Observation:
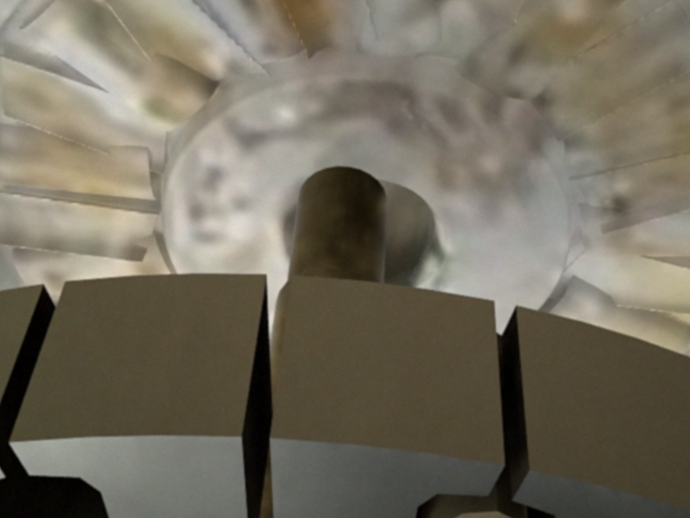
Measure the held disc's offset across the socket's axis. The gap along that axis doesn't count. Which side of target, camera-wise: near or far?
Near.

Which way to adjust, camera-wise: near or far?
Far.

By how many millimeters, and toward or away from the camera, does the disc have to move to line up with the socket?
11 mm away from the camera.

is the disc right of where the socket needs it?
no

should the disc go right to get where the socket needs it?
yes
